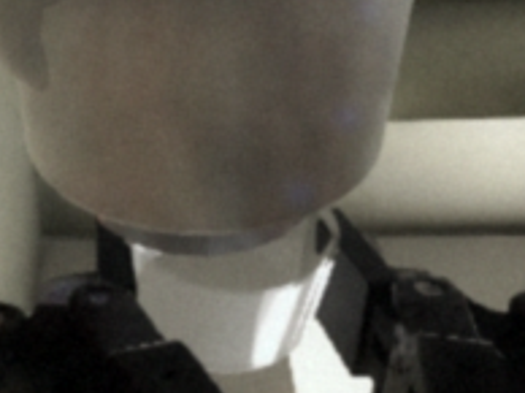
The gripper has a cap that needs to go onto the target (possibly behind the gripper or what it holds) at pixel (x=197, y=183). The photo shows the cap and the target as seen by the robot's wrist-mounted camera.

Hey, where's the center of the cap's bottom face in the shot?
(228, 217)
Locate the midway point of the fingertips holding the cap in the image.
(213, 243)
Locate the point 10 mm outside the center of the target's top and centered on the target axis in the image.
(195, 227)
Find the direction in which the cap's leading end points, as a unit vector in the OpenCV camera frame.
[0.00, -0.76, -0.65]
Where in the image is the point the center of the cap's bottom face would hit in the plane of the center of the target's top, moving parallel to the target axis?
(233, 134)
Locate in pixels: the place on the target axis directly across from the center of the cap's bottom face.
(194, 269)
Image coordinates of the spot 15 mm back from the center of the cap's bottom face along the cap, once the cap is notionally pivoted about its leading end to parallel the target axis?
(224, 270)
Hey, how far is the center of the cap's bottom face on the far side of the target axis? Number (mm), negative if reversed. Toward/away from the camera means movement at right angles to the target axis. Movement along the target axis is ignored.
17.2
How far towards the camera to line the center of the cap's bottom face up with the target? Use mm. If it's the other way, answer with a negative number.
17.2
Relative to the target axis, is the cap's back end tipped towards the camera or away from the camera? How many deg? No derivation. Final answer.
1.0° away
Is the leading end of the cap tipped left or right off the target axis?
Right
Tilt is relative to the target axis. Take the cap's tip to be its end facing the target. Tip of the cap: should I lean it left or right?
Left.
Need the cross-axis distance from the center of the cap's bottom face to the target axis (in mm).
18.3
